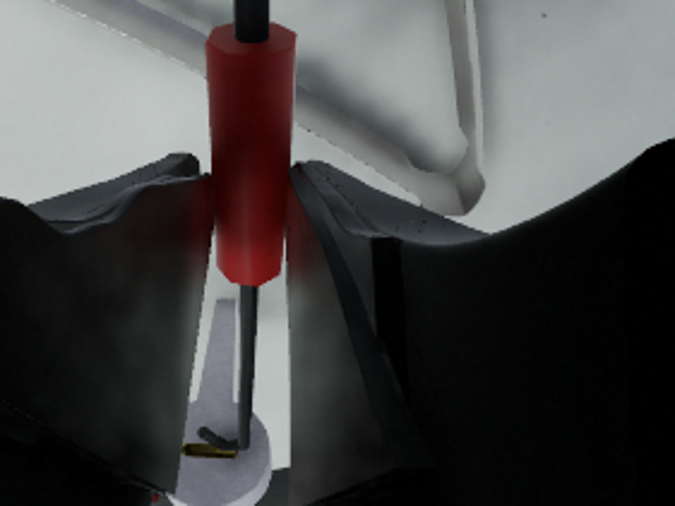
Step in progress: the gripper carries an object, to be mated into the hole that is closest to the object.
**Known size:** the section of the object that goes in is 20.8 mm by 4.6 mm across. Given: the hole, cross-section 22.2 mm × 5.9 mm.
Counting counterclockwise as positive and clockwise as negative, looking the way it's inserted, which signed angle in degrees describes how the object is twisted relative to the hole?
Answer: -6°
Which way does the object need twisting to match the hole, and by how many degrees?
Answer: Counterclockwise, 6°
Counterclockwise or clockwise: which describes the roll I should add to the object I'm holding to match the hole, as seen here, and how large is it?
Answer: Counterclockwise, 6°.
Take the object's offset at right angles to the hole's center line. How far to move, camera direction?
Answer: 3 mm away from the camera.
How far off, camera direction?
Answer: 3 mm too close to the camera.
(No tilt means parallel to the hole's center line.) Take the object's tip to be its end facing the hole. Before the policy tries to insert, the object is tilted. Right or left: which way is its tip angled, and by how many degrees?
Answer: Left, 6 degrees
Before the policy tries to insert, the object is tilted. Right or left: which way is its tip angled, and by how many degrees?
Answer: Left, 6 degrees
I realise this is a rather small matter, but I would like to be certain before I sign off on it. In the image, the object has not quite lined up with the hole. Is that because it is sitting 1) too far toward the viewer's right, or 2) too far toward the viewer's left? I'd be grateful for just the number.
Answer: 1
